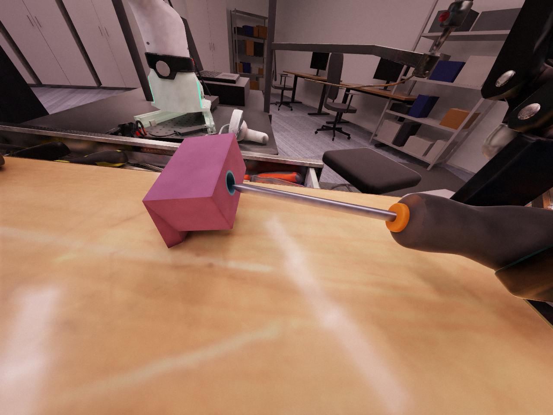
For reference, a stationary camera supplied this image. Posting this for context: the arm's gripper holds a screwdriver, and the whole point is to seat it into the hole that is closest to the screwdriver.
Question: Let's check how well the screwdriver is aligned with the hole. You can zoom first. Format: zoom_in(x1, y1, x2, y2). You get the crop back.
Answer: zoom_in(210, 140, 310, 240)
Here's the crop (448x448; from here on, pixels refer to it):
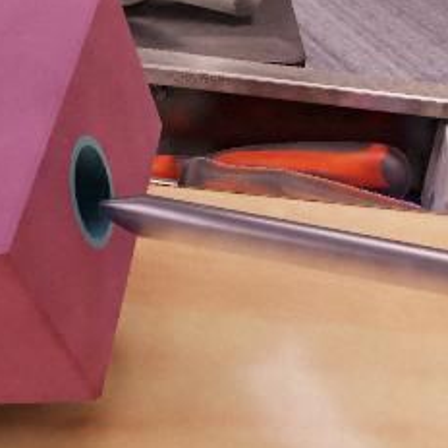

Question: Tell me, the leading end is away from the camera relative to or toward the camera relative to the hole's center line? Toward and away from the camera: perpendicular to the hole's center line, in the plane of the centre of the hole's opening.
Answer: toward

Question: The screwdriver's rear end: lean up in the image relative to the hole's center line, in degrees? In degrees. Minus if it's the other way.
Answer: -15

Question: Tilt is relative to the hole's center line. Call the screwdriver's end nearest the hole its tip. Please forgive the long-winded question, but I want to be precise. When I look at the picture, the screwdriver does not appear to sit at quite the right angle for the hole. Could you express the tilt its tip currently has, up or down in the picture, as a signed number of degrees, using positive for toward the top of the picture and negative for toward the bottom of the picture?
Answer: +15°

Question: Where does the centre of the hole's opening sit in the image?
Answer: [93, 192]

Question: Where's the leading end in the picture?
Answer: [100, 207]

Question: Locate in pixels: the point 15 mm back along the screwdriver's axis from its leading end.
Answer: [245, 236]

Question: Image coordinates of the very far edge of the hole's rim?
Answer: [110, 191]

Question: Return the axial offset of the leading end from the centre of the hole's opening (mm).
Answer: 1.6

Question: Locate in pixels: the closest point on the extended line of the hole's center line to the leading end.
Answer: [108, 191]

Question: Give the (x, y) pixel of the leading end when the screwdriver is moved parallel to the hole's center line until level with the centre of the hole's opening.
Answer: [85, 208]
